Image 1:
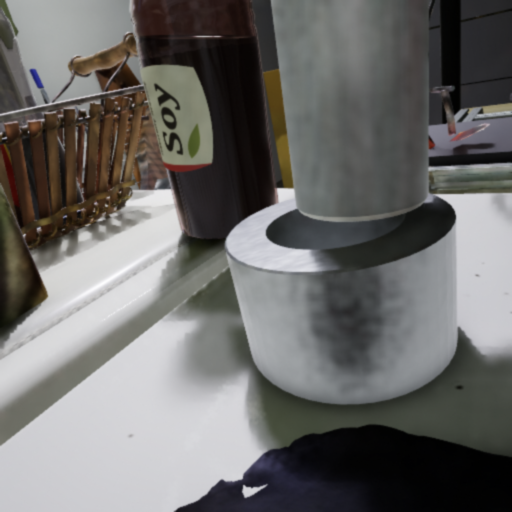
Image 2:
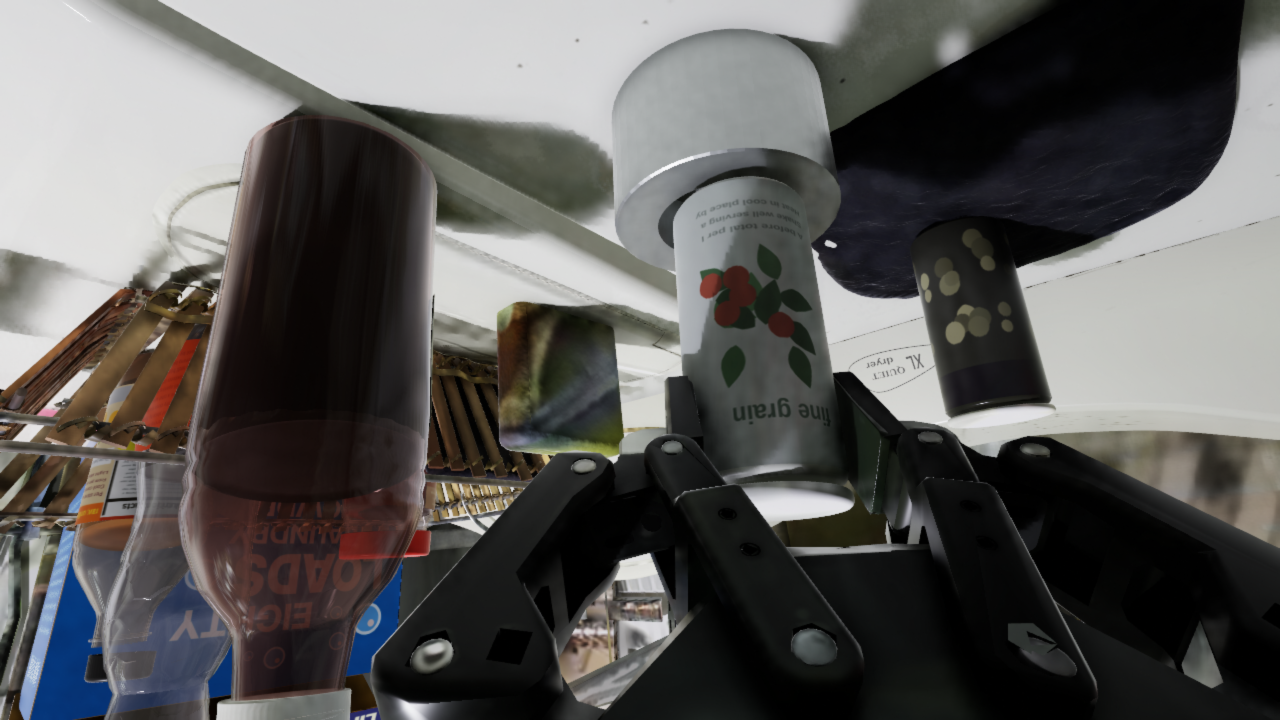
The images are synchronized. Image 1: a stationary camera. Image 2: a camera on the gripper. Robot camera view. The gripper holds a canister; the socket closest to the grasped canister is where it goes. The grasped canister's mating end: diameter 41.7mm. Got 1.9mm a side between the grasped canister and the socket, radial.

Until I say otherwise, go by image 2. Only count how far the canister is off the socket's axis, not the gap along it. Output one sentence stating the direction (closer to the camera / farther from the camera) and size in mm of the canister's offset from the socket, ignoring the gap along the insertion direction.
The canister is 8.9 mm closer to the camera.
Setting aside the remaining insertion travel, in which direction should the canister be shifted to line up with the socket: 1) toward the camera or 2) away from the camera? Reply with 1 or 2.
2
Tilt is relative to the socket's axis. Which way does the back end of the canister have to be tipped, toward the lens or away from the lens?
Away from the lens
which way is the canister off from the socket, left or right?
right
